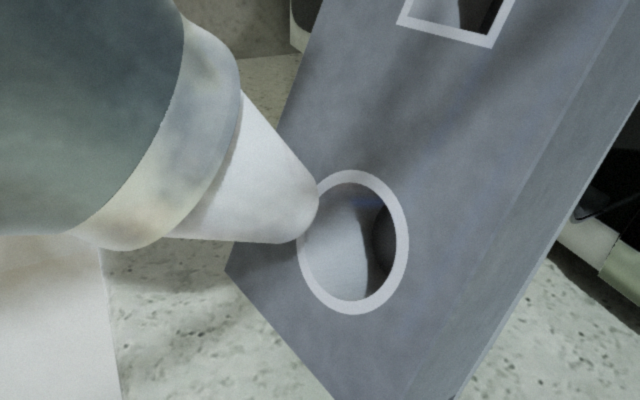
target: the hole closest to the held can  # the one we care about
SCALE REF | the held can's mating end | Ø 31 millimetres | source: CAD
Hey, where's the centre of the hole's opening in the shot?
[345, 241]

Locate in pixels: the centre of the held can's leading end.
[292, 208]

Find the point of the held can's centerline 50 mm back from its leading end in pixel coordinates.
[76, 99]

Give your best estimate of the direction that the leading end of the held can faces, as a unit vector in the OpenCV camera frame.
[0.53, 0.31, 0.79]

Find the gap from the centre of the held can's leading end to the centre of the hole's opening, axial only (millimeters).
24 mm

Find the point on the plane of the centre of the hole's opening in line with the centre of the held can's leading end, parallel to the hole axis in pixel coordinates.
[356, 212]

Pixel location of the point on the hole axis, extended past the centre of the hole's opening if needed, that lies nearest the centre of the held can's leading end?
[280, 242]

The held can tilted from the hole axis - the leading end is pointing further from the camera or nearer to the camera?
further

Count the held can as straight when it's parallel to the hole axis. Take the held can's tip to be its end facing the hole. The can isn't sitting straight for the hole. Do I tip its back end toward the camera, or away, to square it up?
Away

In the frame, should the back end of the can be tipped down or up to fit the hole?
down

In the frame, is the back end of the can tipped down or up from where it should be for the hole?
up

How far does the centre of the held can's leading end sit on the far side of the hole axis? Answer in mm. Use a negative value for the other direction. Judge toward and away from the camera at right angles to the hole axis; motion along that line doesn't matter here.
-4

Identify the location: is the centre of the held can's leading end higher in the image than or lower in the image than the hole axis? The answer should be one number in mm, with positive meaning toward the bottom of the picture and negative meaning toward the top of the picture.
-8

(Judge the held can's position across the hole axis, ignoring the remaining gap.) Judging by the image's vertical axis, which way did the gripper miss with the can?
Up
